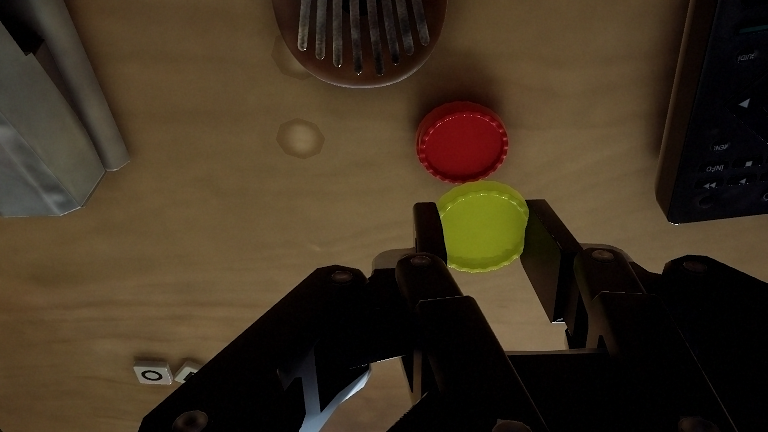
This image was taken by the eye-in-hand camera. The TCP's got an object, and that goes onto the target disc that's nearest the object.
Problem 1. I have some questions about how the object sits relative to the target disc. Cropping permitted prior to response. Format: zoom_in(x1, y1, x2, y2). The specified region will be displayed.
zoom_in(340, 30, 620, 310)
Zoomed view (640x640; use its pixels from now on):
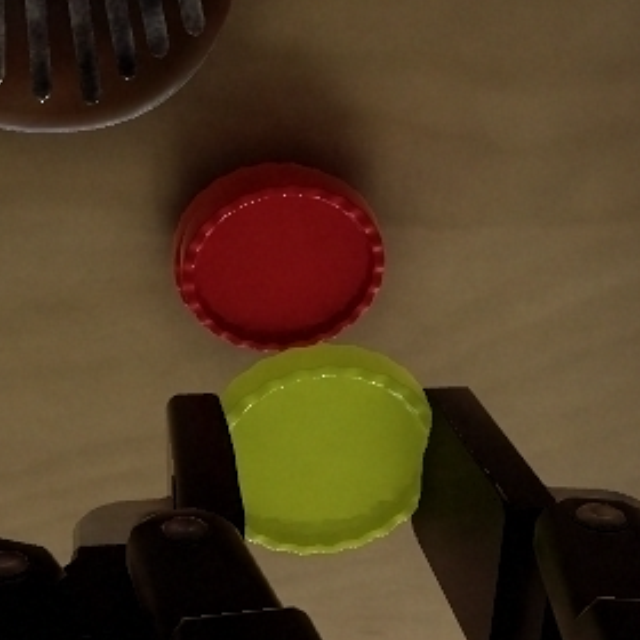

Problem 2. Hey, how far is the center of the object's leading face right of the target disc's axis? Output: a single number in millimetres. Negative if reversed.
+0.6

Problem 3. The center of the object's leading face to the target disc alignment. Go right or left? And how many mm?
left, 0.6 mm

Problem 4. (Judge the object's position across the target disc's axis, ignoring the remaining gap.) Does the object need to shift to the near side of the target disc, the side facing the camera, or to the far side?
near

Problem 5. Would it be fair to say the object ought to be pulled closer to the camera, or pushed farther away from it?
pulled

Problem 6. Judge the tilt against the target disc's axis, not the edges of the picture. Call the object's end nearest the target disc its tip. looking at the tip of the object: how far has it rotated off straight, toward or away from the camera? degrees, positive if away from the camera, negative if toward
+6.4°

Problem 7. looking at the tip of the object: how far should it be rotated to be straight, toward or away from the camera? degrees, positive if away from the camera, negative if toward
-6.4°
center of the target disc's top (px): [283, 274]
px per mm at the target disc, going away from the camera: 5.2
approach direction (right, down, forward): [0.01, -0.67, 0.74]
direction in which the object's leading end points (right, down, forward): [-0.01, -0.58, 0.82]
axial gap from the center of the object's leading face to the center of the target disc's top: 34.6 mm
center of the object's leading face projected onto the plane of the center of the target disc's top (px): [290, 291]
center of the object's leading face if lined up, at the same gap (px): [308, 421]
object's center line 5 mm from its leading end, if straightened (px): [320, 465]
